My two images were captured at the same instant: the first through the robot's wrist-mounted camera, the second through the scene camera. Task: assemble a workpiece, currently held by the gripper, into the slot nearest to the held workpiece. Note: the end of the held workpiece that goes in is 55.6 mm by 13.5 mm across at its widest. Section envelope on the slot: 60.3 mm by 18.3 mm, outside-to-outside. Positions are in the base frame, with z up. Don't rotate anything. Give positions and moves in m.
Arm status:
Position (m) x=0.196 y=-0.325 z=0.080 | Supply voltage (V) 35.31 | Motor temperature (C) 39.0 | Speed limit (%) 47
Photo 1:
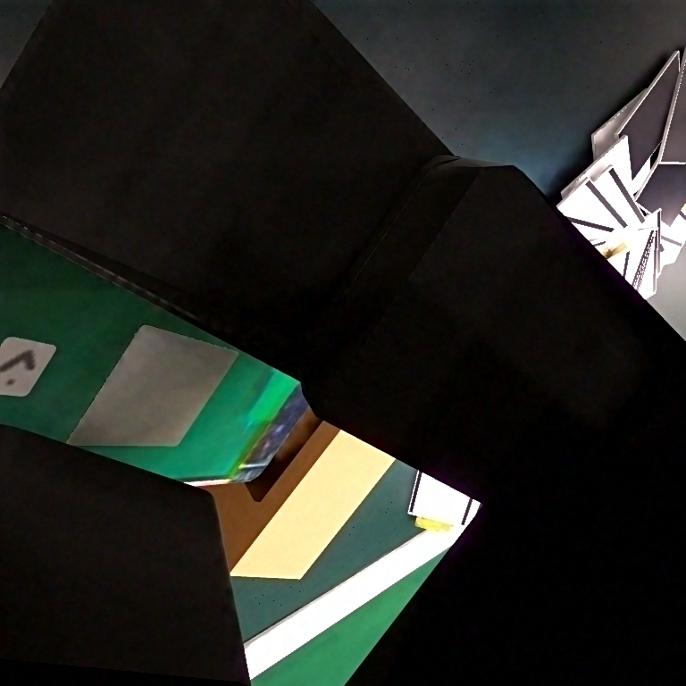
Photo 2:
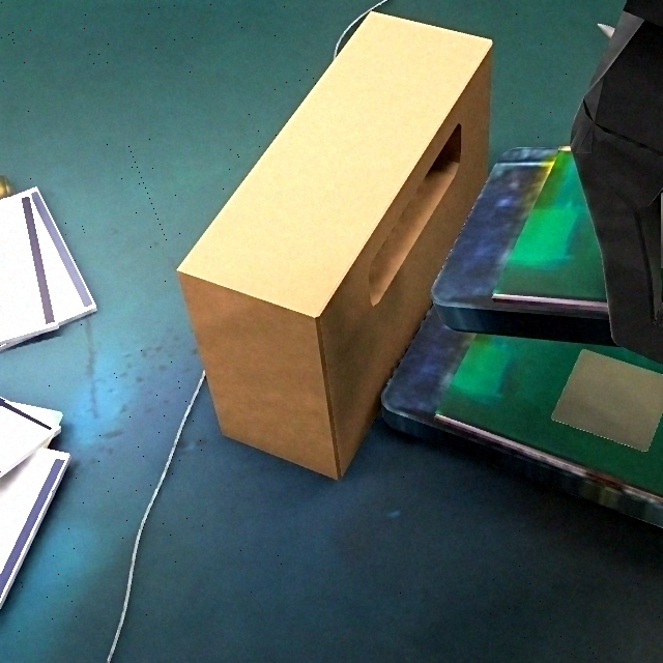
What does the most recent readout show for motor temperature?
39.0 C
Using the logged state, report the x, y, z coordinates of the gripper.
x=0.196 y=-0.325 z=0.080
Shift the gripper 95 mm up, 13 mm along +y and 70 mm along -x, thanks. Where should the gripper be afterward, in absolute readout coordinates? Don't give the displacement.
x=0.126 y=-0.312 z=0.175
